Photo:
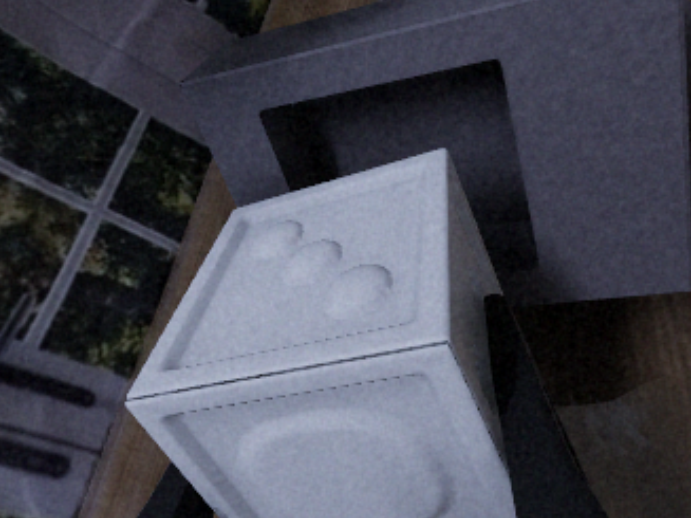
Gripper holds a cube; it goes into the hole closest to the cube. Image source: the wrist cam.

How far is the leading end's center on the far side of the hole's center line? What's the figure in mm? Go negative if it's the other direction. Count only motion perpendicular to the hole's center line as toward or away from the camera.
+19.6
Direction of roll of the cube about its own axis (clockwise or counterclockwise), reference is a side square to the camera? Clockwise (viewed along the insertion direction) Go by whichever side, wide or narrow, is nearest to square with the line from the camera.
counterclockwise
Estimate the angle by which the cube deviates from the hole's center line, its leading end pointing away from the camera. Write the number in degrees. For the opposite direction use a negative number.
+1
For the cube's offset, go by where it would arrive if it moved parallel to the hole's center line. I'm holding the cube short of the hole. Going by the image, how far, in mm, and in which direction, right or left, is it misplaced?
2.5 mm, left
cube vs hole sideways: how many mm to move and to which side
2.5 mm, right
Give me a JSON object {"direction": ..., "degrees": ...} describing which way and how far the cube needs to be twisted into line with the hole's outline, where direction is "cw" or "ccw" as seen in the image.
{"direction": "cw", "degrees": 6}
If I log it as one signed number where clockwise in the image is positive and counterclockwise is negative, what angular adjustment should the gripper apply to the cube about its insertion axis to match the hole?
6°
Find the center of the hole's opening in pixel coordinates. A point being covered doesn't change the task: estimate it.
[402, 192]
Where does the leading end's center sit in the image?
[376, 268]
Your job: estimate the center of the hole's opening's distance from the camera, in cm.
12.9 cm
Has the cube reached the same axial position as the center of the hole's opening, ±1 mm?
no
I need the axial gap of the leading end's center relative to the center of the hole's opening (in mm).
5.4 mm
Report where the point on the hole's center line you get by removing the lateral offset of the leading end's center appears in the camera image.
[400, 205]
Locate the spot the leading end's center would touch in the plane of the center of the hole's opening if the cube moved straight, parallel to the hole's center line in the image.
[379, 253]
